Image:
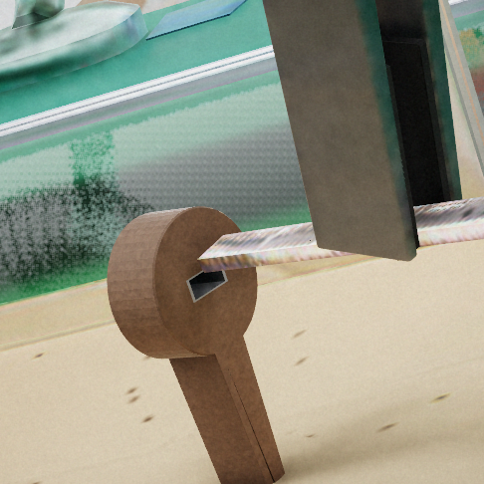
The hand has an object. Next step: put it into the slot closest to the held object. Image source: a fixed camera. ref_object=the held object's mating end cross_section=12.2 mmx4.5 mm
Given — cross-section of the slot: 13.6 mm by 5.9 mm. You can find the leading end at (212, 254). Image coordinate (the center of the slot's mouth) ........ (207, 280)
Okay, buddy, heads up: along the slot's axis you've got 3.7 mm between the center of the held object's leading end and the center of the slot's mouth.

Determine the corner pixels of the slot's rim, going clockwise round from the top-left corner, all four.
(188, 280), (218, 261), (225, 280), (195, 300)
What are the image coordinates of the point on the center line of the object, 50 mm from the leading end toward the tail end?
(343, 237)
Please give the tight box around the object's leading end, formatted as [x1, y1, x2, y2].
[197, 235, 225, 272]
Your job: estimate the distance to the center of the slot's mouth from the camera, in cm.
67.1 cm
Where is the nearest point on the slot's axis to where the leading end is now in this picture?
(216, 279)
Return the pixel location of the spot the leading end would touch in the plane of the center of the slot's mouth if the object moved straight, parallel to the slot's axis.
(202, 255)
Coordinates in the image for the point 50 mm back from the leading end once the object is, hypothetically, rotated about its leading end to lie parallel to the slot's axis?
(345, 239)
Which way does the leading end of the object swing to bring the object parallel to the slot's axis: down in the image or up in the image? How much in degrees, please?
up, 0.8 degrees
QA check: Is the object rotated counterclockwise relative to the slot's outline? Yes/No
Yes
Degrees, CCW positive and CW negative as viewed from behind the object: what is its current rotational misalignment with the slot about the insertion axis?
11.9°
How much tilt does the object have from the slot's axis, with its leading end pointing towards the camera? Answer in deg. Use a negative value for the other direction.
-0.7
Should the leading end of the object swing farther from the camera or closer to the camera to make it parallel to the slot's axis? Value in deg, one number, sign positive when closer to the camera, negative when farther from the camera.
0.7
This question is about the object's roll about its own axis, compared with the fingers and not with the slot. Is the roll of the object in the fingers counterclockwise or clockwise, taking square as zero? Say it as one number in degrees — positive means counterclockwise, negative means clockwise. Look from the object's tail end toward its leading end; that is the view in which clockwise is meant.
9.9
